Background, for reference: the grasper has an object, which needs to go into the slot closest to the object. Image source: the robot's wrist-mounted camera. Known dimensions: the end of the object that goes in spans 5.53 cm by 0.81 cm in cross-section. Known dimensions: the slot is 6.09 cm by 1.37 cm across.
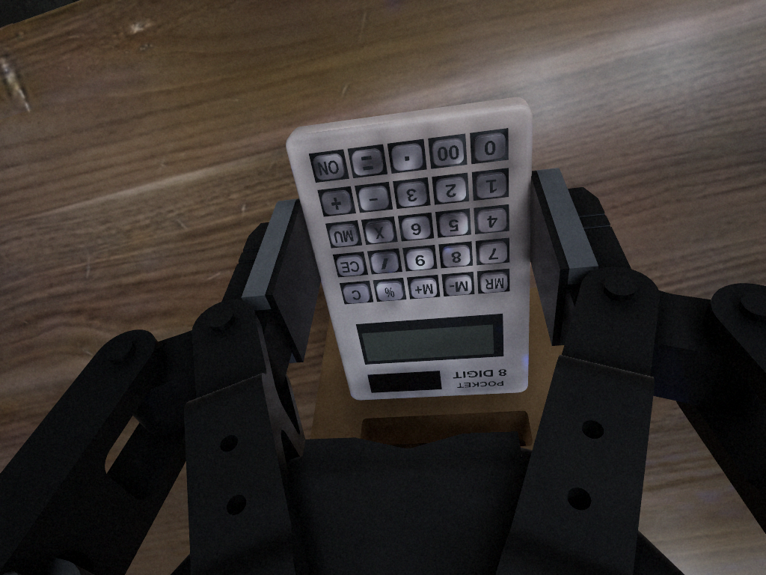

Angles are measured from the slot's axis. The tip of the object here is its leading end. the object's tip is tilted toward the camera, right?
yes
